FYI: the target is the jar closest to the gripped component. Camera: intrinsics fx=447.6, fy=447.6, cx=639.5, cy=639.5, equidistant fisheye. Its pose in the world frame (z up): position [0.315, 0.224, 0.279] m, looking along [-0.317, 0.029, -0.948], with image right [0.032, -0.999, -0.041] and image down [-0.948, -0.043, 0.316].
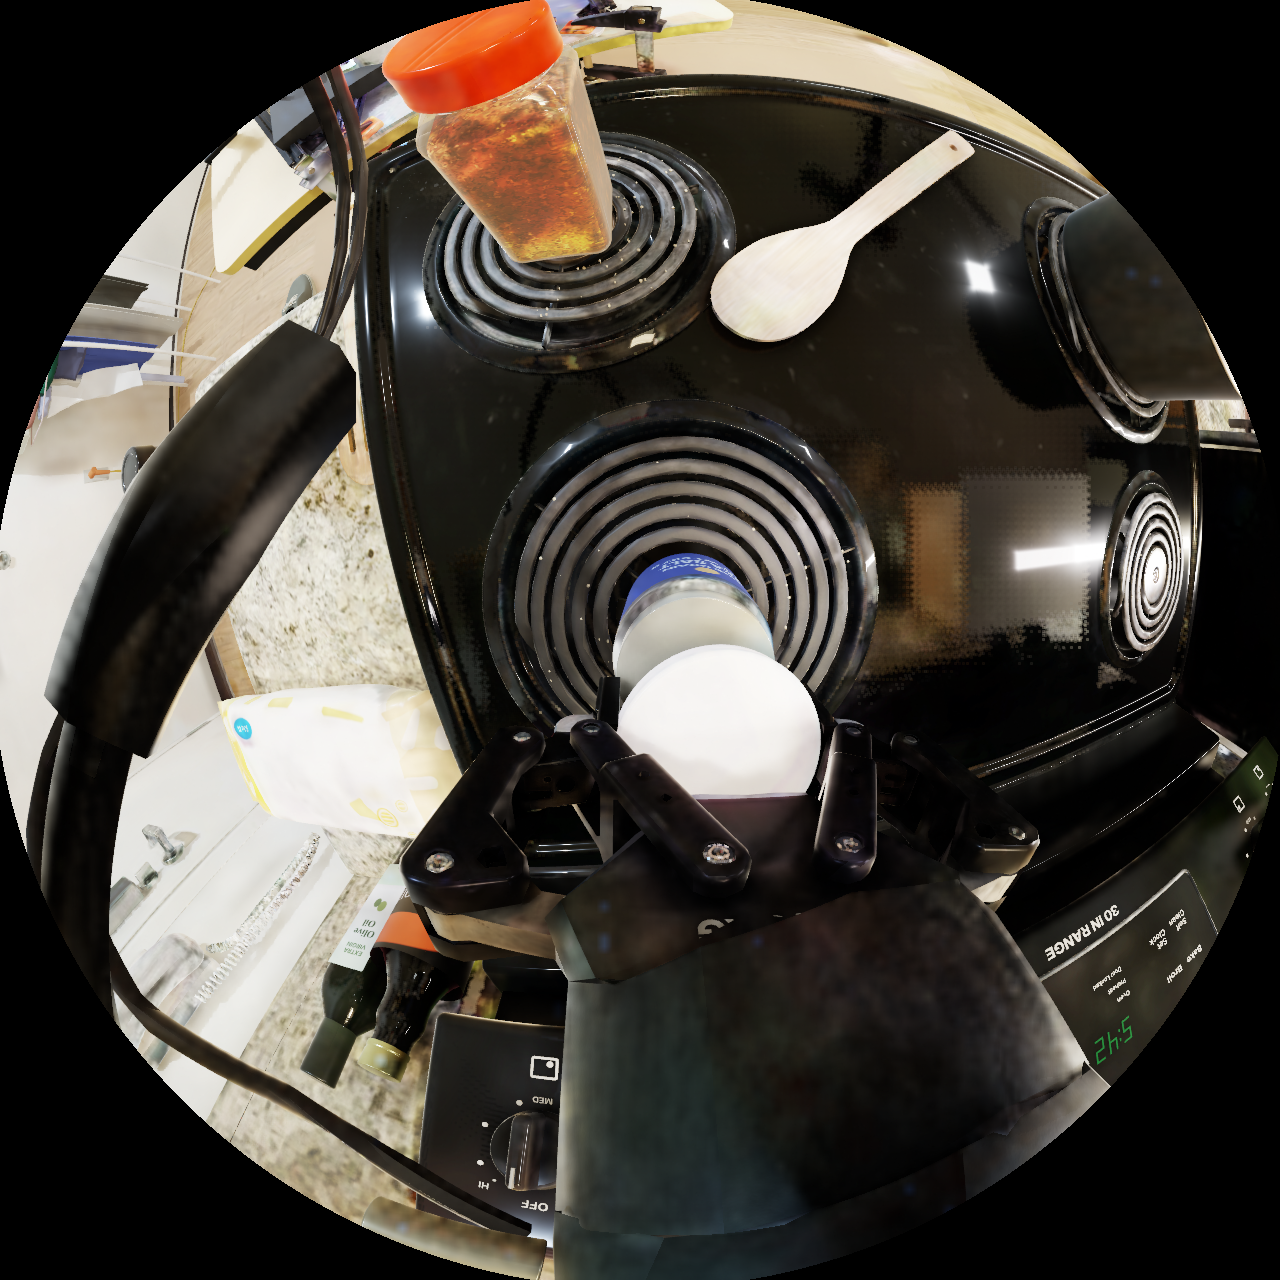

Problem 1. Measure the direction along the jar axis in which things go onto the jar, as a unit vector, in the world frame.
[0.00, 0.00, -1.00]
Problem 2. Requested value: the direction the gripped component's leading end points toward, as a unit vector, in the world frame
[-0.23, 0.07, -0.97]
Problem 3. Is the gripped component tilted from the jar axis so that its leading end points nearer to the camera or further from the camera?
further
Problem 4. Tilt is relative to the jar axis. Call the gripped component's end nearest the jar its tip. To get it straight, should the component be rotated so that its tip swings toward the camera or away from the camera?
Toward the camera
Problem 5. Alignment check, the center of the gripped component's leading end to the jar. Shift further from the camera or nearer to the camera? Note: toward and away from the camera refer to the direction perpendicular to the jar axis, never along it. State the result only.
nearer
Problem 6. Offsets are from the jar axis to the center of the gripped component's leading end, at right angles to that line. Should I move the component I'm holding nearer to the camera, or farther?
I should move it nearer.
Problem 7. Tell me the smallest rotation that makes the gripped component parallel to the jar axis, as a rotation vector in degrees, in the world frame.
[-4, -13, 0]
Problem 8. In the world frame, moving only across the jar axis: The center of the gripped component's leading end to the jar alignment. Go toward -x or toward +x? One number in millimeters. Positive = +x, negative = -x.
13.4
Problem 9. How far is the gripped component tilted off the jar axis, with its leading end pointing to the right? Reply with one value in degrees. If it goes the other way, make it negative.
-8
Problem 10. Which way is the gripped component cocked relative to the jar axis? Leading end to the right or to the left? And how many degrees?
left, 8°
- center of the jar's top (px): (696, 675)
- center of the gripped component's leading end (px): (715, 745)
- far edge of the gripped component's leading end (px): (733, 830)
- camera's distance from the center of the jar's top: 16.3 cm
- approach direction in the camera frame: [0.04, -0.32, 0.95]
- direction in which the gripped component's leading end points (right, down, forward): [-0.04, -0.09, 0.99]
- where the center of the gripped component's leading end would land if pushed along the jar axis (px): (707, 709)
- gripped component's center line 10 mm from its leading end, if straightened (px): (718, 762)
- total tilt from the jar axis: 14°
